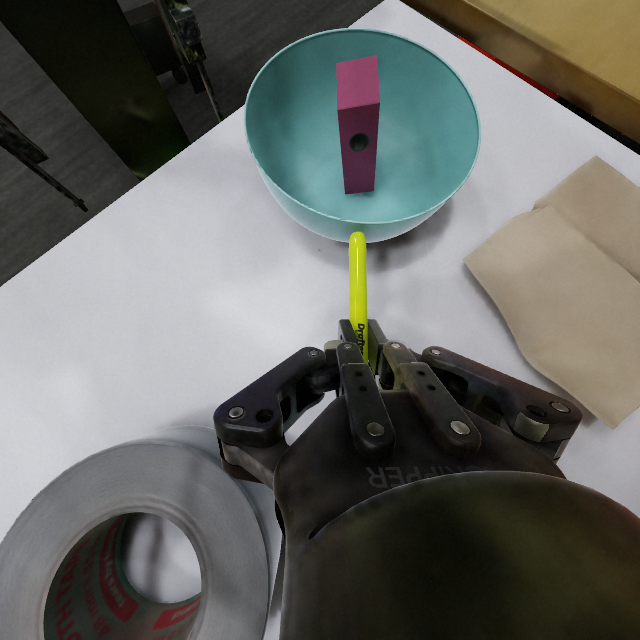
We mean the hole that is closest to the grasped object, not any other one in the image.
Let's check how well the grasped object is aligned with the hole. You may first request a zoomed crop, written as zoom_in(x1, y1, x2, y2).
zoom_in(230, 100, 430, 300)
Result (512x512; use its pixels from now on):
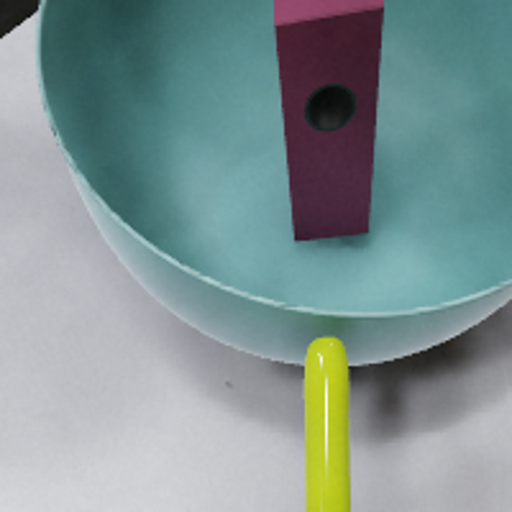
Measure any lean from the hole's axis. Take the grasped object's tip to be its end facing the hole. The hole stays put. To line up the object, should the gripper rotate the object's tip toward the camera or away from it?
Rotate the tip 10.1° away from the camera.
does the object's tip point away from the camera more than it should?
no
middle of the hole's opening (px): (330, 108)
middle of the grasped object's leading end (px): (326, 341)
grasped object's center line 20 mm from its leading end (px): (327, 416)
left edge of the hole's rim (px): (307, 112)
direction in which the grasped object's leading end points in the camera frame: [-0.01, -1.00, 0.05]
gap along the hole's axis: 75.8 mm
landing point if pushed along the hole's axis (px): (317, 109)
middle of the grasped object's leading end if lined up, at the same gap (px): (340, 341)
